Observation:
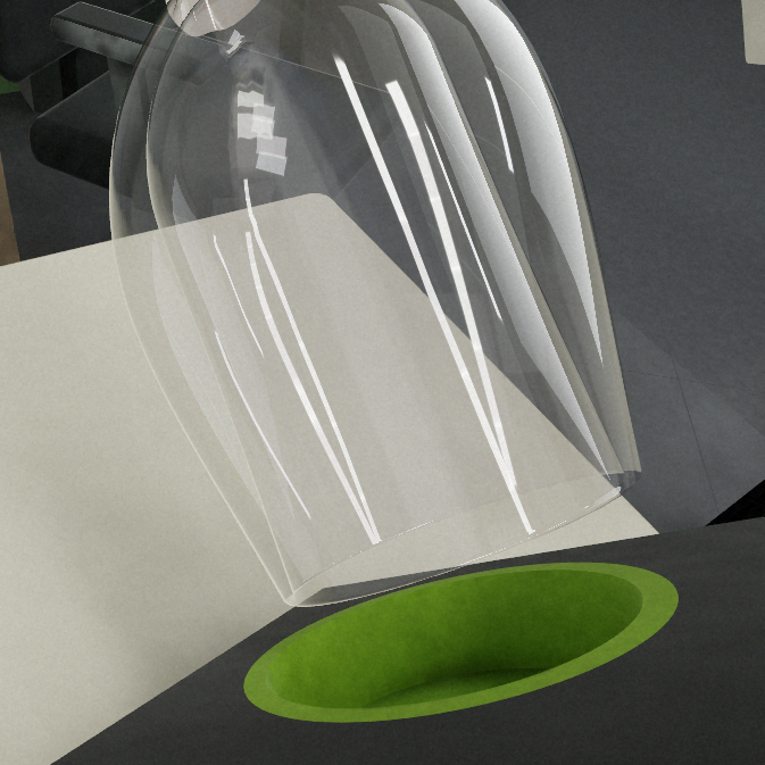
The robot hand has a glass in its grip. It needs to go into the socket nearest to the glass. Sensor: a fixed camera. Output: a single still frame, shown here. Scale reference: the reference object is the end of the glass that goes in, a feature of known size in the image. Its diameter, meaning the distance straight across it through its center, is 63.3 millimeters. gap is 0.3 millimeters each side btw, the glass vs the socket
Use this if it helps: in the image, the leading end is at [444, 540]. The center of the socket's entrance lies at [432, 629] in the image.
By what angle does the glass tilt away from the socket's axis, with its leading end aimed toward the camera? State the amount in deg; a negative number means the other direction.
2

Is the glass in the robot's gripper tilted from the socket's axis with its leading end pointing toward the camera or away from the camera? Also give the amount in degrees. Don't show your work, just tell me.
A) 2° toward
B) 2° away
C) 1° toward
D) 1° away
A

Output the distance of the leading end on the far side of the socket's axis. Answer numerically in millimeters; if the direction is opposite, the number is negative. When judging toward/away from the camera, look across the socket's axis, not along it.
-5.5

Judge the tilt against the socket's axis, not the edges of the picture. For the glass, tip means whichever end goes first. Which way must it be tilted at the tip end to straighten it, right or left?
left
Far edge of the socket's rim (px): [424, 588]
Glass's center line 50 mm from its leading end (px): [331, 261]
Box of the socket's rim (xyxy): [265, 569, 641, 708]
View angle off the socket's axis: 73°
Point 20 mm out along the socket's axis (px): [401, 526]
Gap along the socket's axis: 16.4 mm
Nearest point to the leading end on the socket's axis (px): [407, 545]
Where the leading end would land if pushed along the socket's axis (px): [470, 630]
